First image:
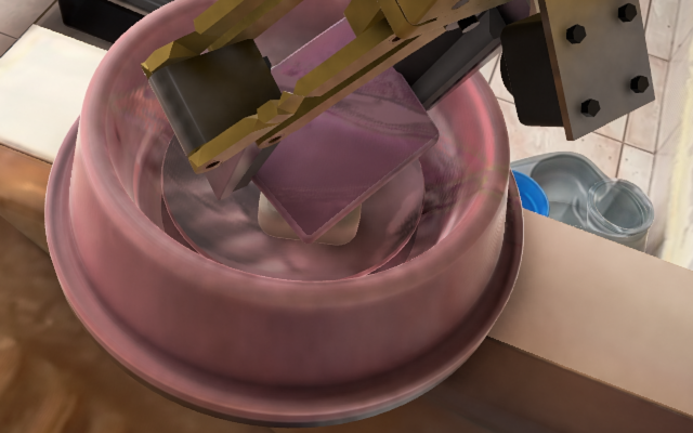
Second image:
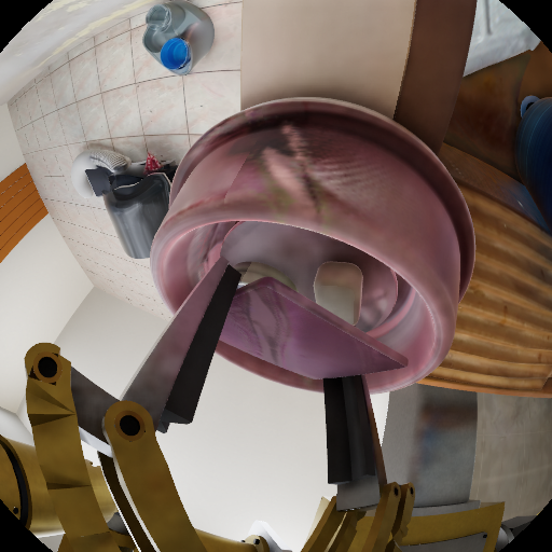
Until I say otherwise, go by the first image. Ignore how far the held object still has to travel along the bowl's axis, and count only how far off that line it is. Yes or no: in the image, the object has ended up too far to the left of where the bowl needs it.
No

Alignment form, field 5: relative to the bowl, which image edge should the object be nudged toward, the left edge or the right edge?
Left edge

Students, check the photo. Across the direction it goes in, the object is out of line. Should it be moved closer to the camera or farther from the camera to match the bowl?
Farther
